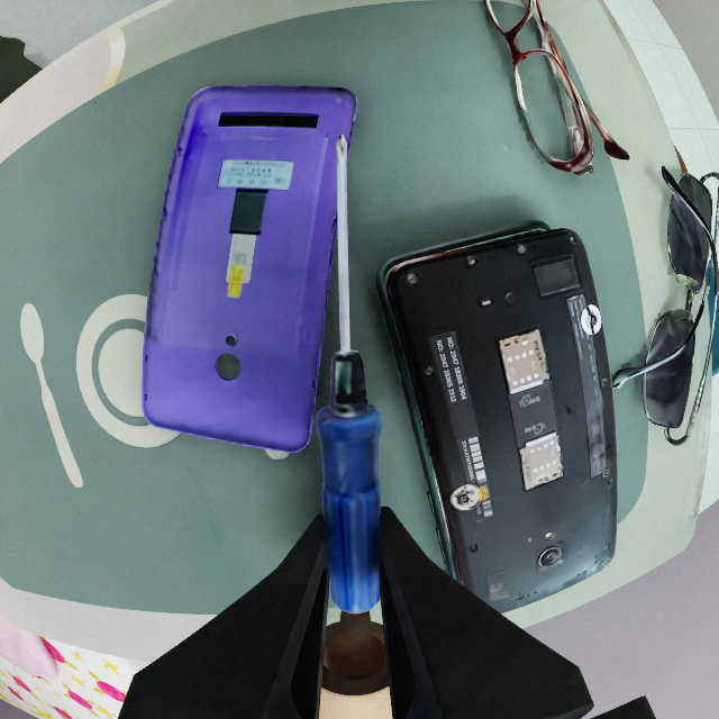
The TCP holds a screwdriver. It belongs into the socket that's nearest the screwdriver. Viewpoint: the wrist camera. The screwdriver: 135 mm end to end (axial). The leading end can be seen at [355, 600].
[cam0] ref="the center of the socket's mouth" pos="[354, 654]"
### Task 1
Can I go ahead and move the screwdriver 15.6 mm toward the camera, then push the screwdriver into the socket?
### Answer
Not yet. Tilt the screwdriver's back end 5° away from the camera, pivoting on its leading end. Then make that move, and push it straight in.
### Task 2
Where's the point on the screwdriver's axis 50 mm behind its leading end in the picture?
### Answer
[350, 477]
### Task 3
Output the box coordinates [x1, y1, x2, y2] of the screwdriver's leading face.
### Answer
[334, 585, 377, 616]
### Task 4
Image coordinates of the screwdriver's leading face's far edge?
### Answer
[354, 585]
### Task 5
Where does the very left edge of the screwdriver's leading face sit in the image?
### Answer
[333, 600]
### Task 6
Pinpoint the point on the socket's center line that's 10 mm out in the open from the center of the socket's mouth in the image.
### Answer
[353, 636]
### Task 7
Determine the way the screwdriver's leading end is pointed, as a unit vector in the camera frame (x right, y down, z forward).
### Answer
[0.02, 0.97, 0.23]
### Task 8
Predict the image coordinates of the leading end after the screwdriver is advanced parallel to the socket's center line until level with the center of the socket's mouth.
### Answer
[356, 621]
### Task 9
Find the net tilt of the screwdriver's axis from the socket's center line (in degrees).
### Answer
5°
